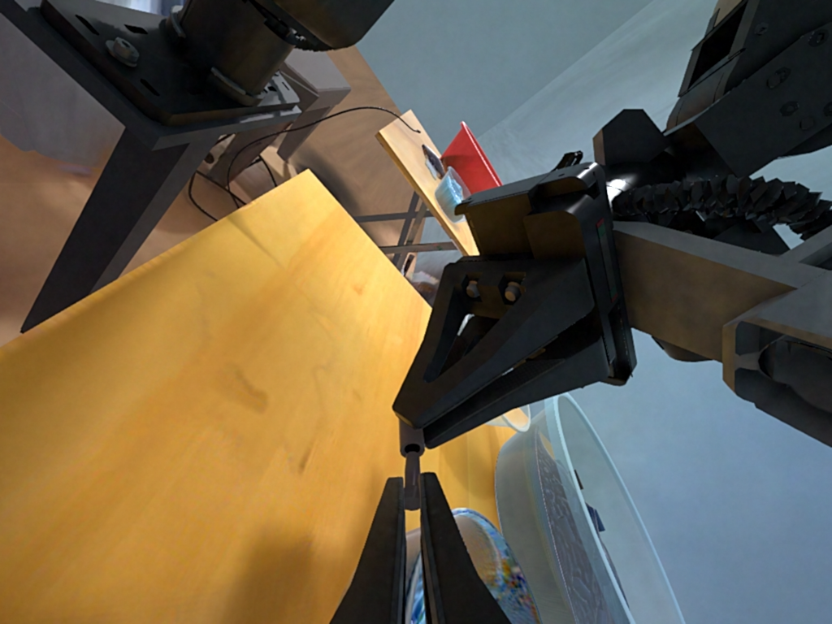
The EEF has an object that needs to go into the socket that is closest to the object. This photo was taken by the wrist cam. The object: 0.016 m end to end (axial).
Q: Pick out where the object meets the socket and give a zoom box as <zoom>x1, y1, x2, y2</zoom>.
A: <zoom>360, 410, 460, 510</zoom>
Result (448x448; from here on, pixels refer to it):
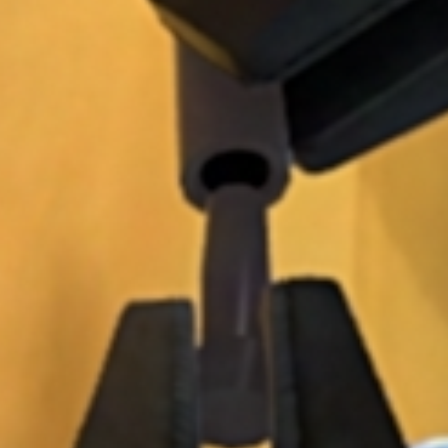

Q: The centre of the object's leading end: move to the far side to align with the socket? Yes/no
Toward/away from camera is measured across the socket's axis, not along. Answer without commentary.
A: No

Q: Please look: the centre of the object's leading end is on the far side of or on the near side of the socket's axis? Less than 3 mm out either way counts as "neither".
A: neither
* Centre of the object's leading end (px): (237, 205)
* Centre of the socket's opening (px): (235, 179)
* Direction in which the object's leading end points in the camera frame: [0.01, -0.44, 0.90]
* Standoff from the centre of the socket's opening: 1.1 mm
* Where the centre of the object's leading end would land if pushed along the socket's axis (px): (236, 194)
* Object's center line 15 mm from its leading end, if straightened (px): (248, 400)
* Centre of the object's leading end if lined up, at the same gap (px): (236, 191)
